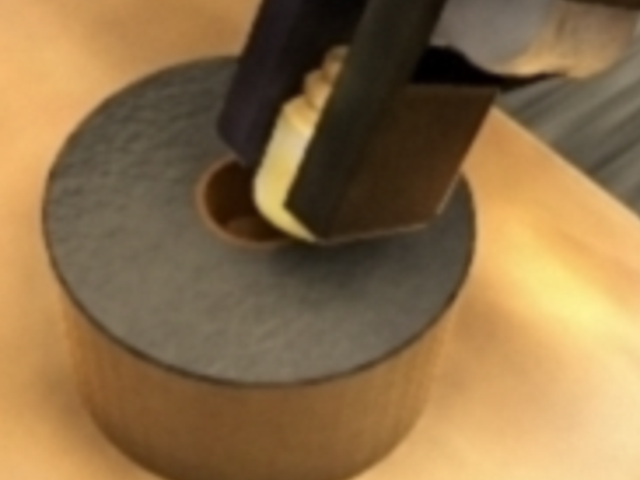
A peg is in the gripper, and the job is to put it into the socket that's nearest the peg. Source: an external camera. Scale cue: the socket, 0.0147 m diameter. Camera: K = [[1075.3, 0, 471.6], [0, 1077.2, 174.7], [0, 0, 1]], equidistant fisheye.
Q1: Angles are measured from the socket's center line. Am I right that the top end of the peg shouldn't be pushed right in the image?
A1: Yes
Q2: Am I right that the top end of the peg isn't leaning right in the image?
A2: No
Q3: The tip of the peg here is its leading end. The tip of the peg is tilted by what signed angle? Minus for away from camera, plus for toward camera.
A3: +18°
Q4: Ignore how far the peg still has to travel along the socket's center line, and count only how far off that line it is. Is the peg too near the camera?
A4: Yes
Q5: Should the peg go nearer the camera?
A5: No
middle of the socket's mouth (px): (260, 197)
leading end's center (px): (304, 211)
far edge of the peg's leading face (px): (301, 182)
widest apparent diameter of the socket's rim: 114 px
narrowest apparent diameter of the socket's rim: 85 px
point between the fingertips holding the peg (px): (320, 183)
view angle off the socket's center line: 42°
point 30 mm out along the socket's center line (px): (274, 14)
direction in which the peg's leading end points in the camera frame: [-0.39, 0.82, 0.41]
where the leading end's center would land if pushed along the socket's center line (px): (301, 237)
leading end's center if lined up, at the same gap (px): (262, 171)
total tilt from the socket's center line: 23°
